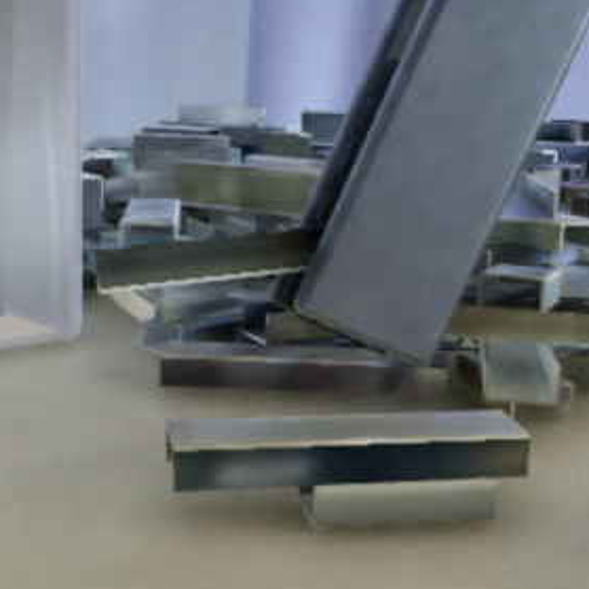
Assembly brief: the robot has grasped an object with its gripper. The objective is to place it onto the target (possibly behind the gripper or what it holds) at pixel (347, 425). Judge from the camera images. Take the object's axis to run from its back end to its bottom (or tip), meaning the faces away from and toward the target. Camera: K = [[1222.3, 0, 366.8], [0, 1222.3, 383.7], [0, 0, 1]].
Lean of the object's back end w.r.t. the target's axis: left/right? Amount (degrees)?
left, 8°
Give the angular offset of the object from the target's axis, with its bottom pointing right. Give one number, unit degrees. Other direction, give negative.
8
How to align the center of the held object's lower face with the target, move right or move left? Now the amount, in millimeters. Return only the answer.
right, 12.8 mm
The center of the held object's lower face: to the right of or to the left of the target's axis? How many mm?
left, 12.8 mm
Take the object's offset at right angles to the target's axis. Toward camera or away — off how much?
27.9 mm away from the camera.
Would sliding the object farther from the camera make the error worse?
Yes
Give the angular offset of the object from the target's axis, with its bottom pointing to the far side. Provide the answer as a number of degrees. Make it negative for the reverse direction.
-6
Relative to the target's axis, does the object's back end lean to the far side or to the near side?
far side
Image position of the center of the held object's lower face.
(263, 272)
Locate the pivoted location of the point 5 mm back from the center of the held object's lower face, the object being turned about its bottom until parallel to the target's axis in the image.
(264, 241)
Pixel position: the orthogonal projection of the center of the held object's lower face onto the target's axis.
(351, 310)
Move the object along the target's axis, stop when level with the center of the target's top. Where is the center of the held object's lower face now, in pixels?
(261, 373)
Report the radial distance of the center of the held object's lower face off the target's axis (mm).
30.7 mm
